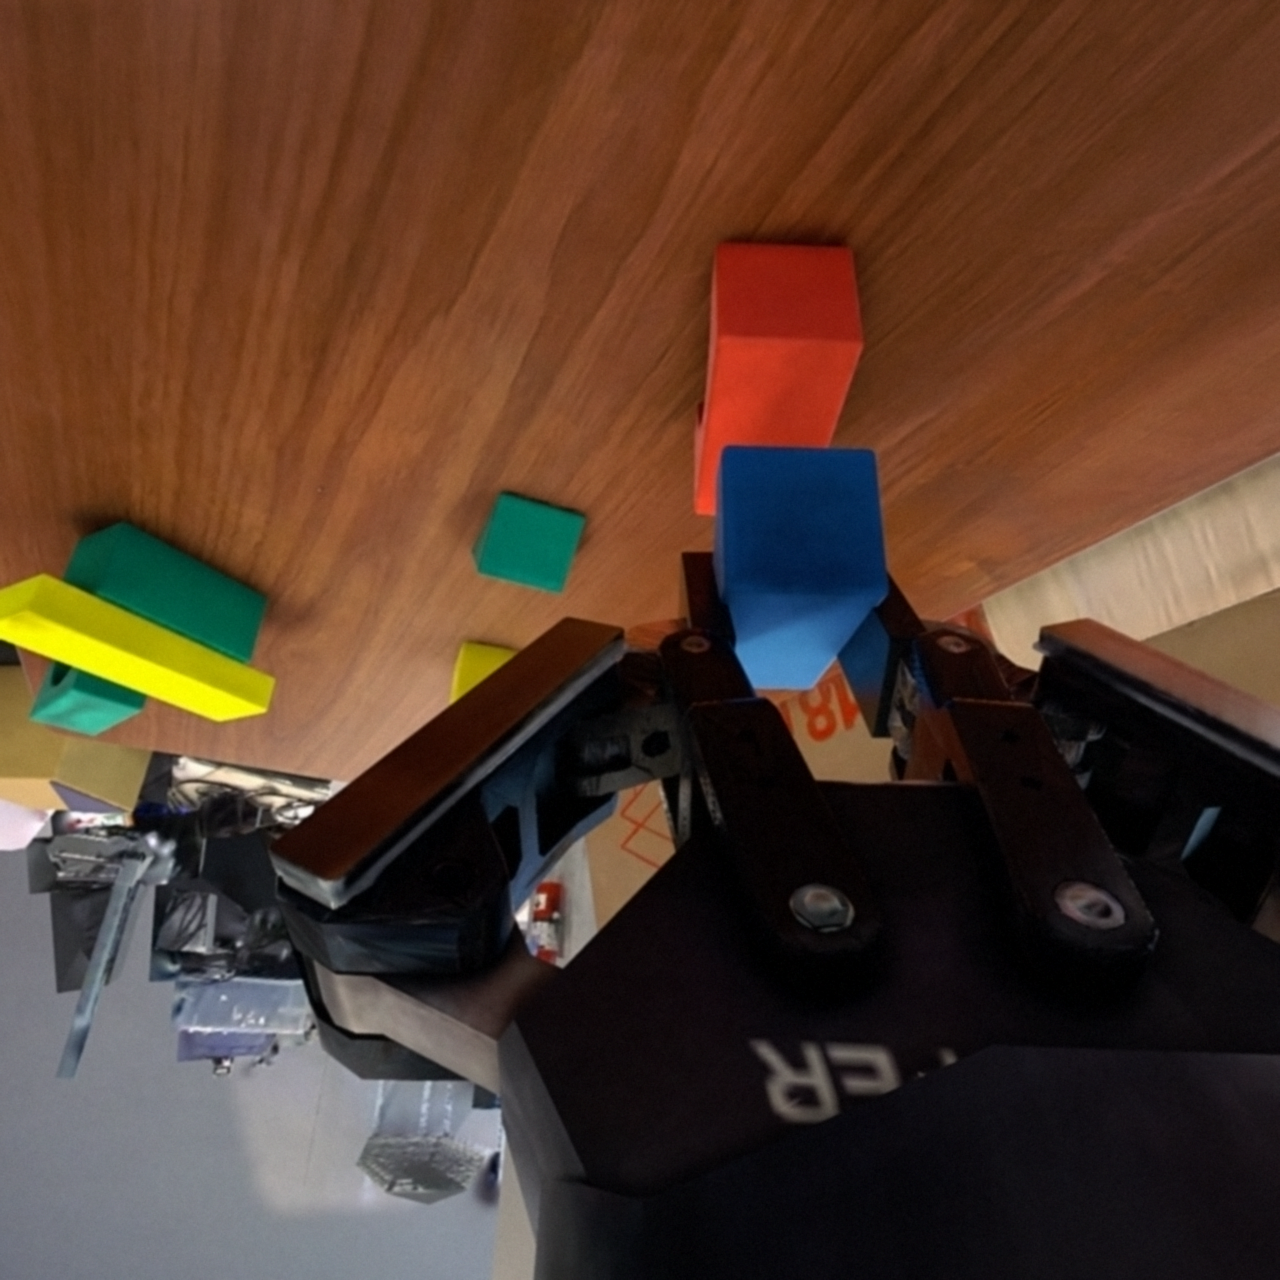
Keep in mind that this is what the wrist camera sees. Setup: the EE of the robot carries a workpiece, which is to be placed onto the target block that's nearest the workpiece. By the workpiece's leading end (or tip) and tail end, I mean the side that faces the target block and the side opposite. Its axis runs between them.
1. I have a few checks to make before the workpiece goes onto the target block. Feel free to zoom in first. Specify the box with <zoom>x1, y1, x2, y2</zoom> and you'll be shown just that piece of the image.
<zoom>480, 170, 1070, 760</zoom>
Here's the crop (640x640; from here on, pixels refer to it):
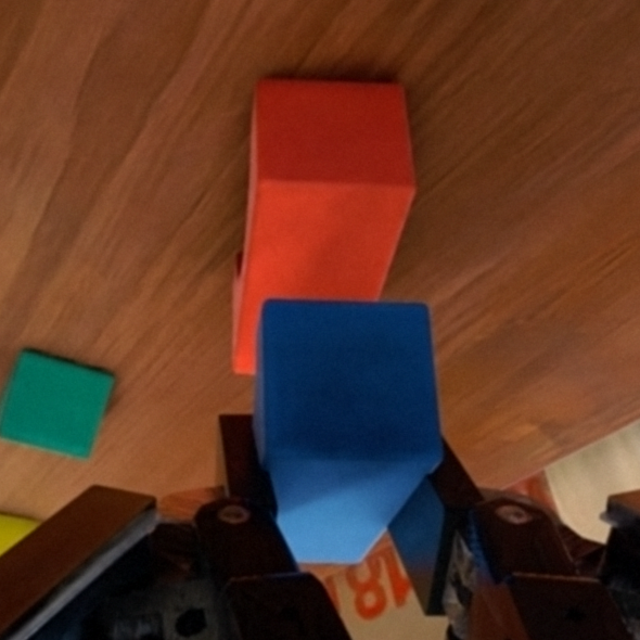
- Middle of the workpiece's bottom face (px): [315, 381]
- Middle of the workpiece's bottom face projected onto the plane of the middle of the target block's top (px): [311, 294]
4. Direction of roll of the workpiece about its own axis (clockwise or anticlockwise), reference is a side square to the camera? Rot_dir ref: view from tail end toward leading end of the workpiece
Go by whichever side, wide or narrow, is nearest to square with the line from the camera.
Clockwise
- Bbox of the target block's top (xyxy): [231, 182, 419, 380]
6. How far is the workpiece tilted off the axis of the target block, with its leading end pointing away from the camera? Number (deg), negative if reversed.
-7
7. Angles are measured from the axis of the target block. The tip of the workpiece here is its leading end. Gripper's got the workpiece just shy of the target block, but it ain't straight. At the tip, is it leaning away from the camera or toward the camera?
Toward
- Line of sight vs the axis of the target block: 50°
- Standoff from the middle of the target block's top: 22.4 mm
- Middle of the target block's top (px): [311, 295]
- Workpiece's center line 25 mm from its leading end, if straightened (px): [320, 491]
